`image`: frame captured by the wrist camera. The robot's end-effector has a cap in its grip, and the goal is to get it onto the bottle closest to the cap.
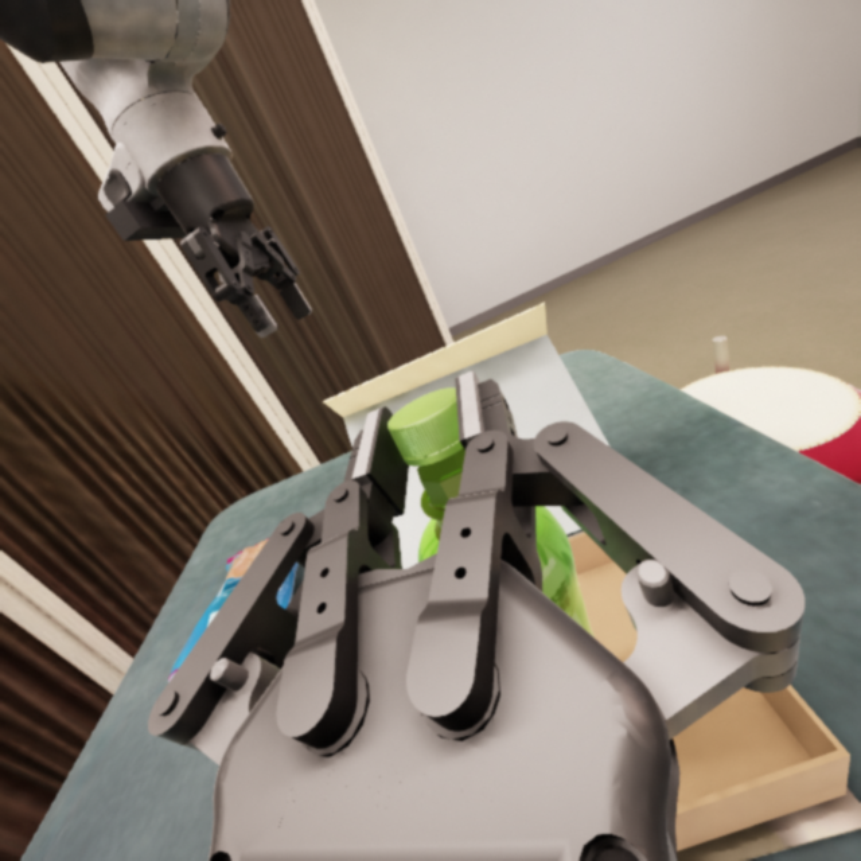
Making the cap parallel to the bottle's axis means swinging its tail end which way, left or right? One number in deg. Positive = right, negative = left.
1
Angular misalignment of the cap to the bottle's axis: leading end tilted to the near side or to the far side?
near side
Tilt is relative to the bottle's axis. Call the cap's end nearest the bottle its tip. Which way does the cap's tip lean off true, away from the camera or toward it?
Toward
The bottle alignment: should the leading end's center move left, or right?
left
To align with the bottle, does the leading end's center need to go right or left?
left
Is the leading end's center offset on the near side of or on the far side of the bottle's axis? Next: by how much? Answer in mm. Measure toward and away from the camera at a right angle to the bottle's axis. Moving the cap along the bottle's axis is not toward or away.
4 mm to the near side
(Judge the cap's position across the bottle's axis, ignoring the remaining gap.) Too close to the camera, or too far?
Too close.
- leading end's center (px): [441, 442]
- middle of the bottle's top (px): [445, 462]
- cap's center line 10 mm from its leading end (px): [429, 420]
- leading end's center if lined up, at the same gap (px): [434, 440]
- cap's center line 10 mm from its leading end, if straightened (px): [430, 421]
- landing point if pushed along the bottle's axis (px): [451, 465]
